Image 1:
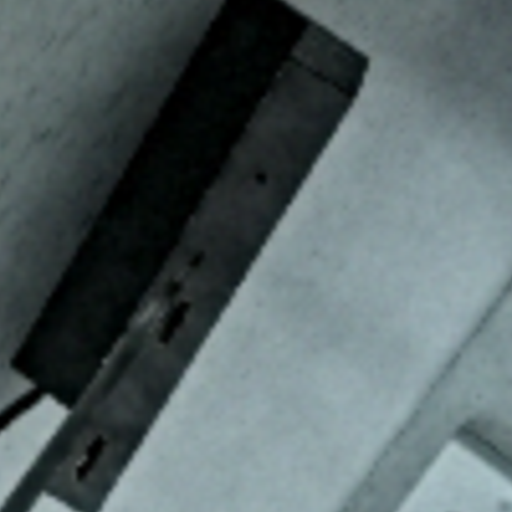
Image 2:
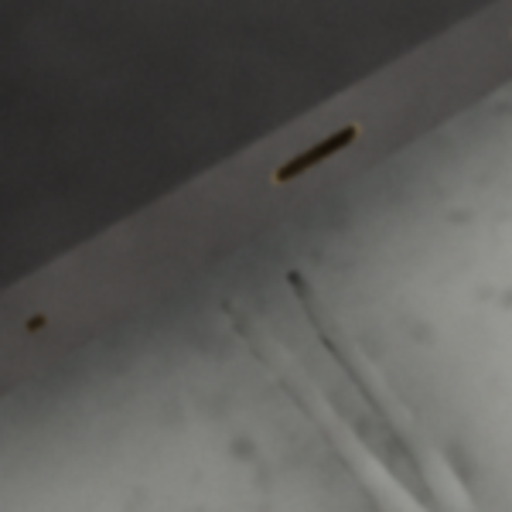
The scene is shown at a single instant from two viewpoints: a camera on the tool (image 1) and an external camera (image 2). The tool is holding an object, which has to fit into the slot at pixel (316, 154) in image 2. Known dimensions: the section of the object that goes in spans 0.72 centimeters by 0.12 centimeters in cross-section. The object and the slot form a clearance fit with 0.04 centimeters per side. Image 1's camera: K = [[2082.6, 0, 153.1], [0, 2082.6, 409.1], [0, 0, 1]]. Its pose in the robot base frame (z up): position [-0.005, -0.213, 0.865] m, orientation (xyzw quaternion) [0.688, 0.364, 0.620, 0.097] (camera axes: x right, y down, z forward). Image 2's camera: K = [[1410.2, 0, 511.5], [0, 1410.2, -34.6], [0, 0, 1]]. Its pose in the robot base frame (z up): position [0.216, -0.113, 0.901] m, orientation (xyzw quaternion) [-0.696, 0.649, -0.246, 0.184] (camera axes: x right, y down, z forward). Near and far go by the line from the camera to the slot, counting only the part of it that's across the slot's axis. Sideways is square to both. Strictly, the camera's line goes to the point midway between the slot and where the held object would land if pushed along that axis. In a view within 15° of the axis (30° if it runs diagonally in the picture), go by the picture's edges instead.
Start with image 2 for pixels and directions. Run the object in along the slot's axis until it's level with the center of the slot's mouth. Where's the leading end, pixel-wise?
(219, 236)

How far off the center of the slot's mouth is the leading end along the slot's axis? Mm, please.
6.5 mm

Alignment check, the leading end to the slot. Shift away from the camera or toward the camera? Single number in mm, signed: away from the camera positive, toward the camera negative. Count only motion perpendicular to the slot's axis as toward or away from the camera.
-0.1

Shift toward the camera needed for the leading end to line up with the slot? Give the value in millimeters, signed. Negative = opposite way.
0.1

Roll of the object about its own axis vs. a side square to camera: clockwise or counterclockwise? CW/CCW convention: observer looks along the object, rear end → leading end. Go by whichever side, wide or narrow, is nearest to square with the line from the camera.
clockwise

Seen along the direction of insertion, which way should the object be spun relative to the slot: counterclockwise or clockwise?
It should be spun counterclockwise.

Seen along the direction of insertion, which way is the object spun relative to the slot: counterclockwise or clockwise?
It's spun clockwise.

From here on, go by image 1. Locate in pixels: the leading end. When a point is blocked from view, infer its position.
(185, 268)

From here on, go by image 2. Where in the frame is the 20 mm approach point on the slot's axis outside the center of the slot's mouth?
(458, 312)

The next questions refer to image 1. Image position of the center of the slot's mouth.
(173, 322)

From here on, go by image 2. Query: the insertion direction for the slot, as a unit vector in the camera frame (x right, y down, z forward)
[-0.61, -0.51, 0.61]

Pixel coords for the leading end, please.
(259, 288)

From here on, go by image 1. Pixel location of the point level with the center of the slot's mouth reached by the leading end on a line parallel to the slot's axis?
(191, 257)

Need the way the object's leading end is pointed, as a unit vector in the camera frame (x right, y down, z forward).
[0.18, -0.30, 0.94]

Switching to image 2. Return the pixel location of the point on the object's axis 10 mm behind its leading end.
(328, 376)

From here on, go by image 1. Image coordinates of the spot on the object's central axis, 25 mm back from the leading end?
(153, 313)

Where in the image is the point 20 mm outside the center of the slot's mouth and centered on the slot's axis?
(152, 362)
